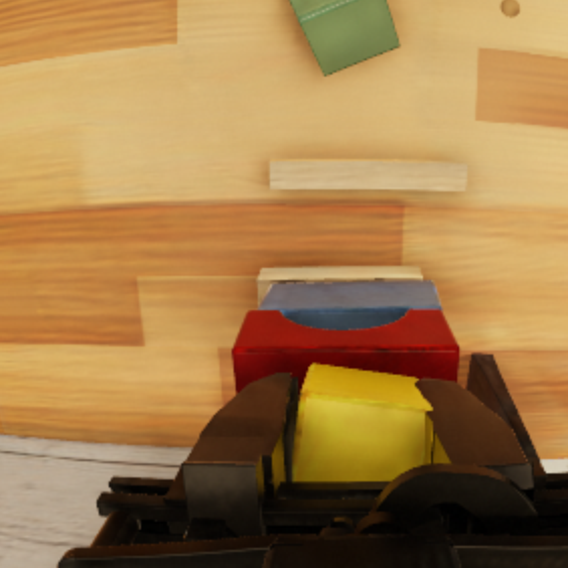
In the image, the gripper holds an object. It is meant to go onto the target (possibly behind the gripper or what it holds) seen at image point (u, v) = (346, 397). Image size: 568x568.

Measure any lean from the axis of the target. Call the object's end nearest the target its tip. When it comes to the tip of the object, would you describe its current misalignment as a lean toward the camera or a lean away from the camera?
Away
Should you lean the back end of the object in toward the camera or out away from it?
away
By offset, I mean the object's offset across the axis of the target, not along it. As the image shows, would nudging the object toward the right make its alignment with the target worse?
Yes
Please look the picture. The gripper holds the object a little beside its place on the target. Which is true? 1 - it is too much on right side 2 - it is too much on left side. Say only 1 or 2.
1
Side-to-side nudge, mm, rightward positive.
-2.5 mm
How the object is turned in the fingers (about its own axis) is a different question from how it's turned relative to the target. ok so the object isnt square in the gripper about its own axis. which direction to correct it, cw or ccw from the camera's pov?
ccw
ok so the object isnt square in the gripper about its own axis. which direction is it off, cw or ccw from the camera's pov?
cw
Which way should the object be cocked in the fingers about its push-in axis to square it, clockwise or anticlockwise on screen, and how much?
anticlockwise, 9°
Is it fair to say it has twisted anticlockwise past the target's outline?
No
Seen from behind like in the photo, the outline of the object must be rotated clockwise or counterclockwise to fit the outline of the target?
counterclockwise
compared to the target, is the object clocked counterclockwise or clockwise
clockwise
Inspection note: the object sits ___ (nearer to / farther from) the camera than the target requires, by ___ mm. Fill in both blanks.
Farther from, 3.9 mm
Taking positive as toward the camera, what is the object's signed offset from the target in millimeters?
-3.9 mm
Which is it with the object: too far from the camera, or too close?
Too far from the camera, 3.9 mm.
